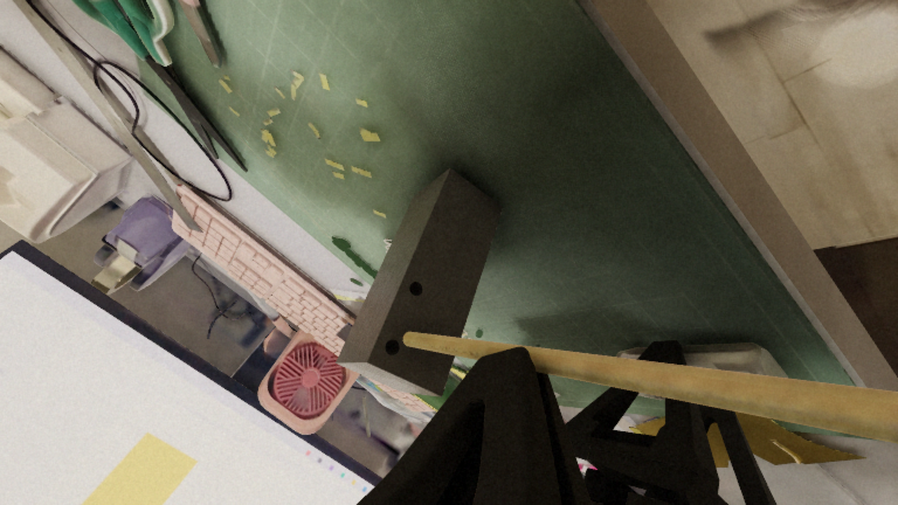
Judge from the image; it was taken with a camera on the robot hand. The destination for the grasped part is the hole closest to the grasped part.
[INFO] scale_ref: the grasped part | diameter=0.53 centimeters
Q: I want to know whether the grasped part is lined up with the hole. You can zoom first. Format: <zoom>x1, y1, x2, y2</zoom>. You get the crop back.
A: <zoom>360, 280, 480, 400</zoom>
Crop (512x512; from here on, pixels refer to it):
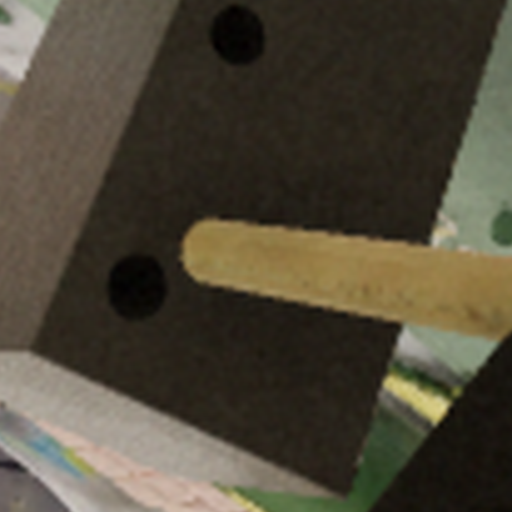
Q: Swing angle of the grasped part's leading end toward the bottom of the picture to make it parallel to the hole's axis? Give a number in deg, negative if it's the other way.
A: 7
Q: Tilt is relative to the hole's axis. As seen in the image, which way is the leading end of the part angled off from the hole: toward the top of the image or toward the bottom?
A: top
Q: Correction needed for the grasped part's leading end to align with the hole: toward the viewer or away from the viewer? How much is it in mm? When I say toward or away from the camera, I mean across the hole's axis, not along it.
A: 0.6 mm toward
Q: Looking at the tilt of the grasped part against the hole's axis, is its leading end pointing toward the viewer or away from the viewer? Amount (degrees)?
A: 2° away
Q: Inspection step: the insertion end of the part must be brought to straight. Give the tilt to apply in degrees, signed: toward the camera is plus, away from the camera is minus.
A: 2°
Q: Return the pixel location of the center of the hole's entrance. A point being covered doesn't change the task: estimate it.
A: (137, 286)
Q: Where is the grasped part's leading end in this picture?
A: (207, 250)
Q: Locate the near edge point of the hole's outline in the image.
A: (106, 290)
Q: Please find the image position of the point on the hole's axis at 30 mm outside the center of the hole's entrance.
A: (295, 272)
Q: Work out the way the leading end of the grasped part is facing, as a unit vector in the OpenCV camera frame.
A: [-0.52, 0.12, 0.84]
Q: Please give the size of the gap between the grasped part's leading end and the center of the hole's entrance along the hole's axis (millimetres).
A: 13.7
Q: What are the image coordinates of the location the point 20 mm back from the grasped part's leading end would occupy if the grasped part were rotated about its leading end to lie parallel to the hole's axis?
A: (323, 236)
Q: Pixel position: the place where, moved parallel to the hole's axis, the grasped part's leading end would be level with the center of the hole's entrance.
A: (141, 258)
